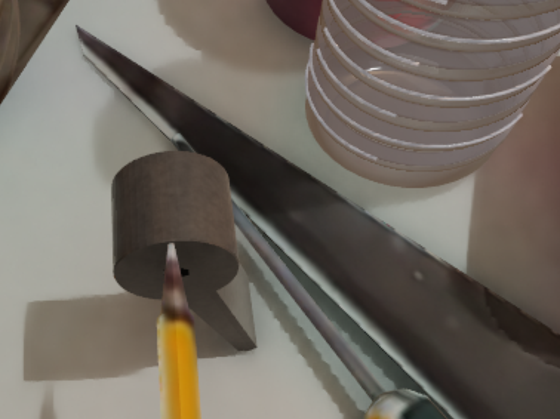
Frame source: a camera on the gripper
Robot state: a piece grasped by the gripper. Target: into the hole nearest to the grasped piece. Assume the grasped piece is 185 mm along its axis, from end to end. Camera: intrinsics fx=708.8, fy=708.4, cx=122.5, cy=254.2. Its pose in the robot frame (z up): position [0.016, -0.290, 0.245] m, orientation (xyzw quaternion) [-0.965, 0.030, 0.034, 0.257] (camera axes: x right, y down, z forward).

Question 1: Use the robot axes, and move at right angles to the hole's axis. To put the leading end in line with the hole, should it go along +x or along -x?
+x
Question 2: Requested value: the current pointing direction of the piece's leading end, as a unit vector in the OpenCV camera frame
[-0.02, -0.87, 0.50]
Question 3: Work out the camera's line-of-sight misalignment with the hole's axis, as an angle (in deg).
62°
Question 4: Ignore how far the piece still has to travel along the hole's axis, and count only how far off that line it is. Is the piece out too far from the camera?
No
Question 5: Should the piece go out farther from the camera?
Yes
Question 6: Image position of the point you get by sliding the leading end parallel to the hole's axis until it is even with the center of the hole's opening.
(170, 239)
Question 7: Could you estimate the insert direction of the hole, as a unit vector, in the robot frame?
[0.01, 1.00, 0.00]
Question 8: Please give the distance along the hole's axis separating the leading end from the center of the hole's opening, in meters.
0.0018 m
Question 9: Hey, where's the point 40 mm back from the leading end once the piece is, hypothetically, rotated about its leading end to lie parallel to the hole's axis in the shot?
(180, 377)
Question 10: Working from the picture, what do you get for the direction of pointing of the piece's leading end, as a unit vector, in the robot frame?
[0.03, 1.00, 0.00]
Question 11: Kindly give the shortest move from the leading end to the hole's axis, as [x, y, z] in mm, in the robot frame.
[1.3, 0.0, -20.6]
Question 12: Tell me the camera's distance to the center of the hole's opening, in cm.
22.2 cm
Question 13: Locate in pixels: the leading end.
(171, 244)
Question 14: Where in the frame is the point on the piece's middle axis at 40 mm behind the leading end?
(178, 377)
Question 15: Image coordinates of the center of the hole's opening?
(176, 272)
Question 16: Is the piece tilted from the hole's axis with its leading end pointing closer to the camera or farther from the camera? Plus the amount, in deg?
0°
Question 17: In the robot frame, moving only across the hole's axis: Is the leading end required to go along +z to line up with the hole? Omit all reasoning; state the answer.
No
